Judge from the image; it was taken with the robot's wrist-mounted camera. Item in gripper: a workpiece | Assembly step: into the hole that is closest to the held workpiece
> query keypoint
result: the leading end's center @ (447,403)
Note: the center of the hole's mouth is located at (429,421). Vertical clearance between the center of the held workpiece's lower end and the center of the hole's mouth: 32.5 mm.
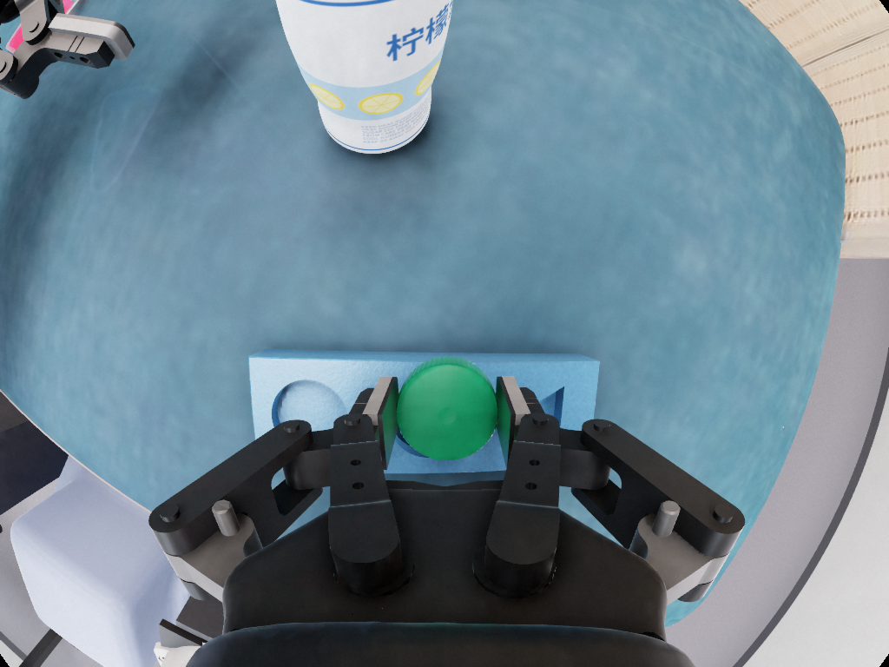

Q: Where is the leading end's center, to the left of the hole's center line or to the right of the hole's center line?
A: Right

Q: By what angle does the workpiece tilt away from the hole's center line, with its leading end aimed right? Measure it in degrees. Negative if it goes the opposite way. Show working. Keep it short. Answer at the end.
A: Leading end at (447,403)
10 mm back along its center line: (447,410)
If it were straight, that would be at (450,410)
The difference has a component of 2.9 px left
At about 2.43 px/mm, that's 2.9 / 2.43 = 1.2 mm
Its tail end leans asin(1.2 / 10) = 7° that way, so its leading end points right
Final answer: 7

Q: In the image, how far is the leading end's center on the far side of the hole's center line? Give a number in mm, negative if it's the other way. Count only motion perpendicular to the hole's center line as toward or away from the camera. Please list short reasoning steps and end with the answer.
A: Leading end at (447,403), hole at (429,421)
Gap along the axis ≈ 32.5 mm
Pushed straight in, it lands at (439,385)
Its miss has a component of 30.7 px to the near side
Scale that way ≈ 1.81 px/mm
Offset = 30.7 / 1.81 = 17.0 mm
Final answer: -17.0
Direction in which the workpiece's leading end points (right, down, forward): [0.01, -0.09, 1.00]
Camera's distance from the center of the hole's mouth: 20.2 cm
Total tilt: 8°
